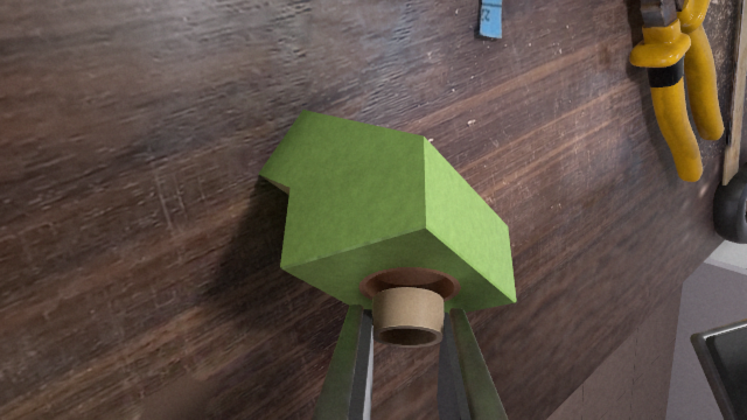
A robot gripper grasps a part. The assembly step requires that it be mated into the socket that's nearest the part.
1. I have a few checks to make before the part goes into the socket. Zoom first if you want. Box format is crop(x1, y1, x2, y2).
crop(320, 230, 500, 410)
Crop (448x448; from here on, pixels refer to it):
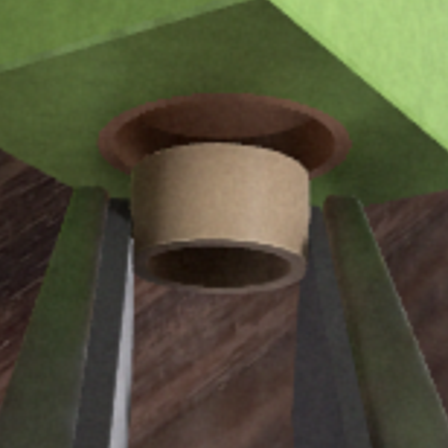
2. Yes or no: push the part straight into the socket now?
Yes. It's lined up and straight, so guide it straight in.
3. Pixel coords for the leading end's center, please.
[219, 175]
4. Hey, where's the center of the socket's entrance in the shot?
[223, 146]
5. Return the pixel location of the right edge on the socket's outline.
[335, 147]
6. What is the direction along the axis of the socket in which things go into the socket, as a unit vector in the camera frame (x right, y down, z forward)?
[0.03, -0.86, 0.52]
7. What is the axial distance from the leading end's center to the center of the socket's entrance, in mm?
3 mm
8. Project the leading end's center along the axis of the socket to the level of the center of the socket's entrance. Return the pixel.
[219, 152]
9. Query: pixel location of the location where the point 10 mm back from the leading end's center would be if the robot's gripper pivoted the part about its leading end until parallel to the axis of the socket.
[219, 259]
